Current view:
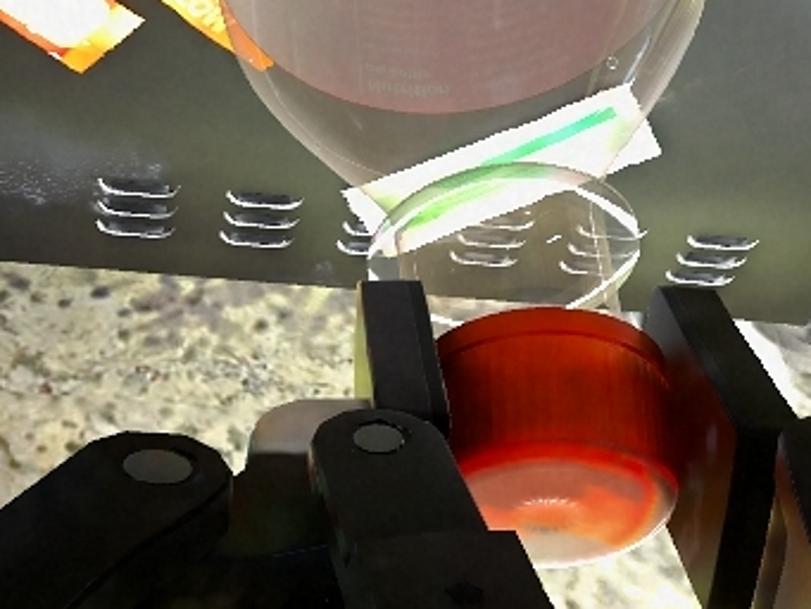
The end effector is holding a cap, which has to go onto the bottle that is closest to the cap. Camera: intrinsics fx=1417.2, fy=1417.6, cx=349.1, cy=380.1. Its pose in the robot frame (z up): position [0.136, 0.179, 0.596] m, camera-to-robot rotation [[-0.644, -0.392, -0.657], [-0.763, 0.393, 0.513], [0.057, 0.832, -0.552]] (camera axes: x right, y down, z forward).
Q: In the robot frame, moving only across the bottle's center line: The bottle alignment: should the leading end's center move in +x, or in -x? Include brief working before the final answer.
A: Move right ≈ -1.6 mm, along [-0.49, -0.87, 0.00]
Move away from the camera ≈ -0.1 mm, along [-0.87, 0.49, 0.00]
x: -1.6 × -0.49 + -0.1 × -0.87 = 0.9 mm
Answer: +x

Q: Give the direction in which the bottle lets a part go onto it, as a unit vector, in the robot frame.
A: [0.00, 0.00, -1.00]

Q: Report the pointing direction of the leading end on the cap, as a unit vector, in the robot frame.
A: [-0.04, -0.05, -1.00]

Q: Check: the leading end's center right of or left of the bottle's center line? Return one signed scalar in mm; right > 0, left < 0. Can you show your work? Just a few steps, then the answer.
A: Leading end at (536, 383), bottle at (503, 264)
Gap along the axis ≈ 17.5 mm
Pushed straight on, it lands at (517, 262)
Its miss has a component of 13.7 px right
Scale that way ≈ 8.33 px/mm
Offset = 13.7 / 8.33 = 1.6 mm
Answer: 1.6

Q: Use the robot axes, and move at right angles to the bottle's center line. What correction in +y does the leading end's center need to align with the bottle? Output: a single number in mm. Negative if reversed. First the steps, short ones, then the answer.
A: Move right ≈ -1.6 mm, along [-0.49, -0.87, 0.00]
Move away from the camera ≈ -0.1 mm, along [-0.87, 0.49, 0.00]
y: -1.6 × -0.87 + -0.1 × 0.49 = 1.3 mm
Answer: 1.3

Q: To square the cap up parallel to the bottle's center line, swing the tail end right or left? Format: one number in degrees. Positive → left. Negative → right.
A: -4

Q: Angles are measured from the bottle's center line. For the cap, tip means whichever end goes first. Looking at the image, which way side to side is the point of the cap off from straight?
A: Right
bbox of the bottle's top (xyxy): [367, 172, 639, 342]
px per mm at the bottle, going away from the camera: 5.0
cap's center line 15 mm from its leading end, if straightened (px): (554, 498)
